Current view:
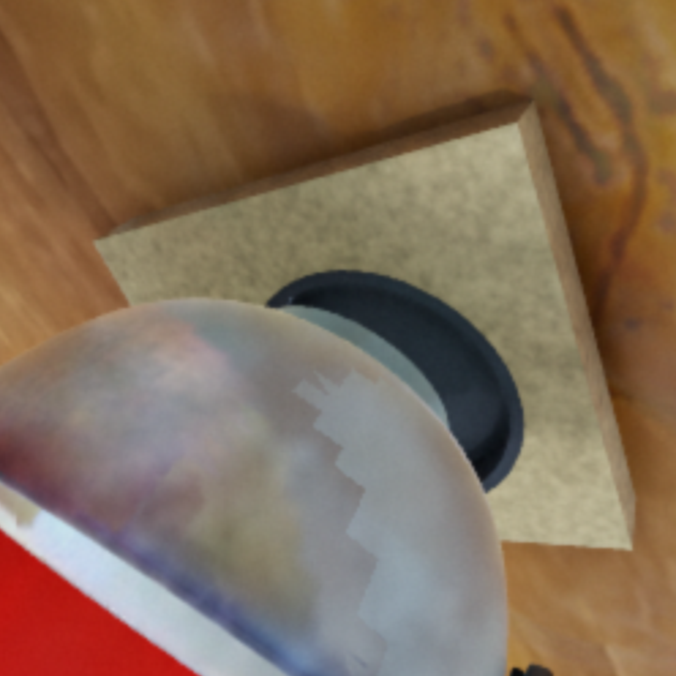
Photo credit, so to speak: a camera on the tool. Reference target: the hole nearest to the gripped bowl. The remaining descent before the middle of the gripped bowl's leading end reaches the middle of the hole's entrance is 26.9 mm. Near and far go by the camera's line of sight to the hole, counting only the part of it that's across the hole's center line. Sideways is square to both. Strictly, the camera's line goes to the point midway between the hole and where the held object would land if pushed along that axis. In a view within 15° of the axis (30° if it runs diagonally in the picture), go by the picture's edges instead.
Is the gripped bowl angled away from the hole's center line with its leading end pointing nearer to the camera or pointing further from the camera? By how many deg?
nearer, 14 degrees
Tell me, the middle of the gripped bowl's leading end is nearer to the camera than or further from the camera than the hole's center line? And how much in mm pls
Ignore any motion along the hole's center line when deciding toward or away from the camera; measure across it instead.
nearer, 26.6 mm
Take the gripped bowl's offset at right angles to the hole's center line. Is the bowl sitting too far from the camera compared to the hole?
No
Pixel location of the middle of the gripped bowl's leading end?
[348, 388]
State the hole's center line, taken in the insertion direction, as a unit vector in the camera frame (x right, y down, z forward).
[0.37, -0.51, 0.78]
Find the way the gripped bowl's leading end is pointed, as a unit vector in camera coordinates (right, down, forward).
[0.47, -0.65, 0.60]
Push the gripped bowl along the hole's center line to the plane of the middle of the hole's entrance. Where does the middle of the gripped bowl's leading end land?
[387, 329]
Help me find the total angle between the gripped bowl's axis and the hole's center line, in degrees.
14 degrees
